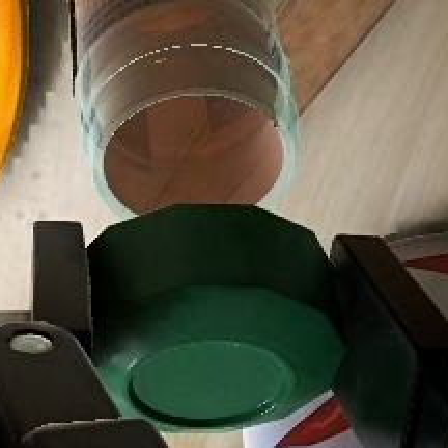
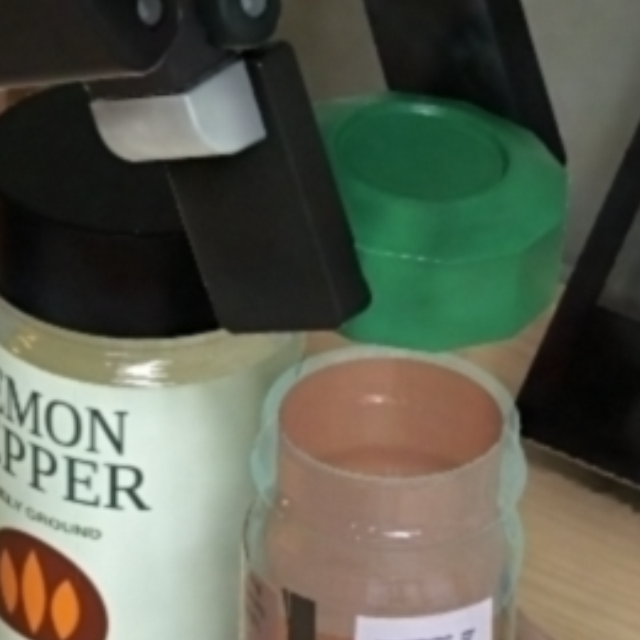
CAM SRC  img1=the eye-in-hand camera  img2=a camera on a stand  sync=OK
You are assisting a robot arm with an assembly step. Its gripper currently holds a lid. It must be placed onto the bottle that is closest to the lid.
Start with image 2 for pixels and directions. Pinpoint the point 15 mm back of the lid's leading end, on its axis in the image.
[419, 167]
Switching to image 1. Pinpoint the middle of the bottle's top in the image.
[193, 167]
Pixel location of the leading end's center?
[197, 287]
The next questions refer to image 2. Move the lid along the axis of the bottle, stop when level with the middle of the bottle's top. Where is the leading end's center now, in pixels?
[397, 421]
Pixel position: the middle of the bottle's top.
[391, 412]
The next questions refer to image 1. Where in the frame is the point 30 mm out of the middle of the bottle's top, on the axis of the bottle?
[210, 303]
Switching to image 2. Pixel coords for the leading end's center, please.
[404, 262]
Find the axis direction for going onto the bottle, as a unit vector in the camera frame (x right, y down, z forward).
[-0.03, 0.85, 0.53]
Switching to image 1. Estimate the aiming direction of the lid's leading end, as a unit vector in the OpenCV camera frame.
[0.02, -0.74, 0.67]
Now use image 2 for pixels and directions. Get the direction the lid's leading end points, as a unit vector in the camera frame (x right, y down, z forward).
[-0.11, 0.82, 0.56]
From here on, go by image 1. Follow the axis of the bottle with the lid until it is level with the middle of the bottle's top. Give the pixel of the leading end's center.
[184, 175]
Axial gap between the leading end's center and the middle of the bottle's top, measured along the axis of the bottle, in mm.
25 mm
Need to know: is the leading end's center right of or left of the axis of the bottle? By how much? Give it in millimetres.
left, 2 mm
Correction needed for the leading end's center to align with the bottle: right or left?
right
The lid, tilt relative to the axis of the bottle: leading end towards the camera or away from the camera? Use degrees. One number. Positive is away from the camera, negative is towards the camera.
-5
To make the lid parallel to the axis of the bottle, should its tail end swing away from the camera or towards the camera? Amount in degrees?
towards, 5°
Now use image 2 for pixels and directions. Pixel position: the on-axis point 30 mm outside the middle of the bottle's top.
[399, 222]
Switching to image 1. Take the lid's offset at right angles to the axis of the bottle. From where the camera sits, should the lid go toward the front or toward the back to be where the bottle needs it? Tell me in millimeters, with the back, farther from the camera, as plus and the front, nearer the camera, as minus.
-2 mm
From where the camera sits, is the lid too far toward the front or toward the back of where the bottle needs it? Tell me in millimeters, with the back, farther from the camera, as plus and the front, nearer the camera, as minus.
+2 mm
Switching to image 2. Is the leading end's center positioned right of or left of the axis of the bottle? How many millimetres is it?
right, 1 mm
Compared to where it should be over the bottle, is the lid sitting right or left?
right
